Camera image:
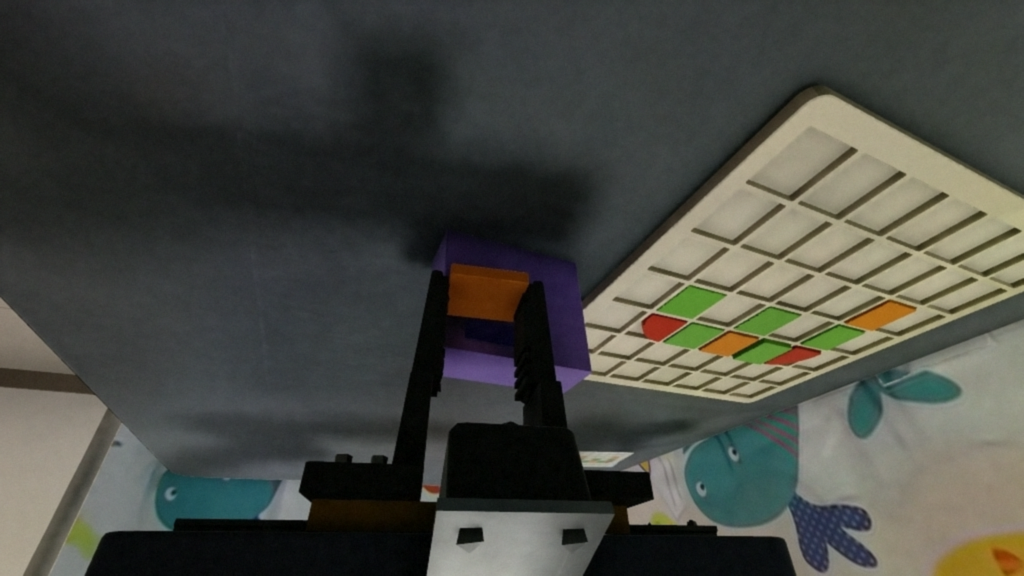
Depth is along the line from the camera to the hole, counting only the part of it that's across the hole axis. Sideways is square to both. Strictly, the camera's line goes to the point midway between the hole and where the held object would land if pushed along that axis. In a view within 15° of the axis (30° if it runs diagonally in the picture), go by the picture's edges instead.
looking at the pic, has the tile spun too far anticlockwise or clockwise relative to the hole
clockwise

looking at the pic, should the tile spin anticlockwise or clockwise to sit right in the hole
anticlockwise

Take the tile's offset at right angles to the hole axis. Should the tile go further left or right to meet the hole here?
right

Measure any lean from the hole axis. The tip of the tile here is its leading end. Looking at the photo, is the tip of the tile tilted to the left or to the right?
To the right.

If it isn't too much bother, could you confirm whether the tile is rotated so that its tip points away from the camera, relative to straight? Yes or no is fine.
Yes
